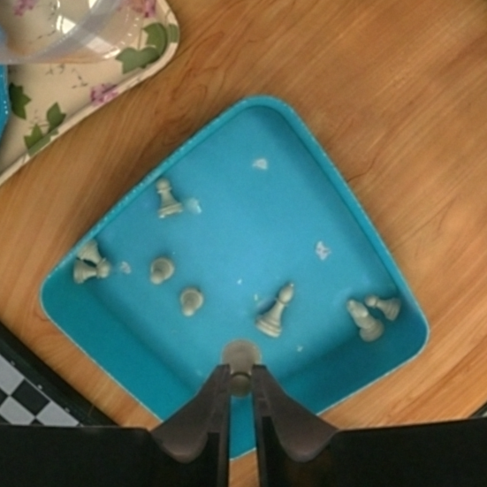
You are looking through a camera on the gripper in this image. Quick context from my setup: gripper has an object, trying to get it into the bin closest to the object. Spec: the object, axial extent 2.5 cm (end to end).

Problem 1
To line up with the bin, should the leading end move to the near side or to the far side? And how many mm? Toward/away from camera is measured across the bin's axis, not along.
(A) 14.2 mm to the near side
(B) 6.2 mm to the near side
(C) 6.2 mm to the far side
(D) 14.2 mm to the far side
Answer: D
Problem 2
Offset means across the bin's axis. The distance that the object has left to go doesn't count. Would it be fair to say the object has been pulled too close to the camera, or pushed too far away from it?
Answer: pulled
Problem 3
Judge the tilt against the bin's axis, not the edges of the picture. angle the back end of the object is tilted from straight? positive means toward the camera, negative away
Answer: -3°
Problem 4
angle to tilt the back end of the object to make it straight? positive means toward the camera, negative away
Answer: +3°
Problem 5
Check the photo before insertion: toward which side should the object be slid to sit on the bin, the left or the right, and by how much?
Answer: The left, 3.3 mm
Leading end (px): (241, 354)
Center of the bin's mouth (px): (236, 318)
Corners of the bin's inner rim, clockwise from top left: (31, 298), (269, 84), (435, 342), (218, 466)
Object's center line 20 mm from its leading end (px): (240, 386)
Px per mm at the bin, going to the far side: 1.6
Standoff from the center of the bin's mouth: 59.8 mm
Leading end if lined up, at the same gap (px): (232, 382)
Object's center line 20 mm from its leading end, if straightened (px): (240, 384)
